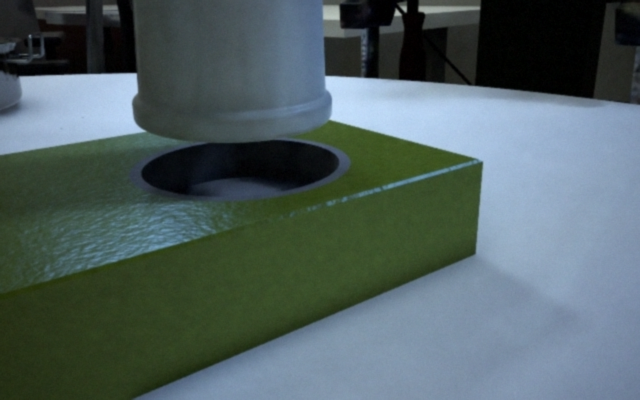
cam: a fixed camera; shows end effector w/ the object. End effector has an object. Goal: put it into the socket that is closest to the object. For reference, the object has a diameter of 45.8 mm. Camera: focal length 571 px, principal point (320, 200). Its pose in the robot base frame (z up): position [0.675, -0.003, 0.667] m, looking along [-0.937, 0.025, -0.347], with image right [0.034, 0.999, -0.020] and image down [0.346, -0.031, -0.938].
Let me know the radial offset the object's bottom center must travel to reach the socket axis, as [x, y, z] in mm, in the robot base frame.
[0.3, 0.9, 0.0]

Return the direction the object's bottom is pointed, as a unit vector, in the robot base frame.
[-0.03, -0.03, -1.00]

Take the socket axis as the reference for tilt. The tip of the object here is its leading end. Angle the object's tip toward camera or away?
toward

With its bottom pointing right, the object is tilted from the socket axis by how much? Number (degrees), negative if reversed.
-1.4
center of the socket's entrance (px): (242, 163)
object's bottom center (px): (235, 116)
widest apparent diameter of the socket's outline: 198 px
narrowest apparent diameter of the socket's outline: 56 px
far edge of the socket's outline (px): (240, 139)
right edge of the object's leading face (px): (330, 114)
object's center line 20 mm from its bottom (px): (230, 29)
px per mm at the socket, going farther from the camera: 1.2
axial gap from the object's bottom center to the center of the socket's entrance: 11.4 mm
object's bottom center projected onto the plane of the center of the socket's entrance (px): (238, 163)
